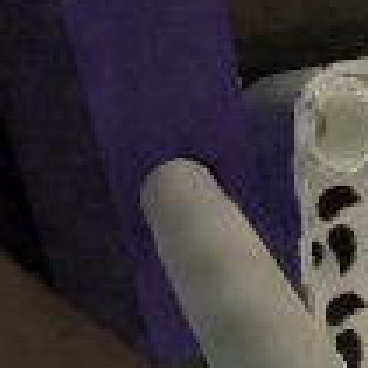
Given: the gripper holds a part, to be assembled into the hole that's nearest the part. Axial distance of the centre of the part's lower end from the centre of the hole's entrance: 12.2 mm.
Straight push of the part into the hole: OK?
No. Tilt the part's rear end 15 degrees toward the top of the picture and 8 degrees to the far side, pivoting on its leading end. Shift the part 8.2 mm to the far side. Then push it straight in.
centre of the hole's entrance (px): (185, 199)
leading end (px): (177, 194)
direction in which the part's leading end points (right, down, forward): [-0.19, -0.56, 0.80]
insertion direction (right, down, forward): [-0.42, -0.38, 0.82]
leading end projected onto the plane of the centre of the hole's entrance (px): (147, 182)
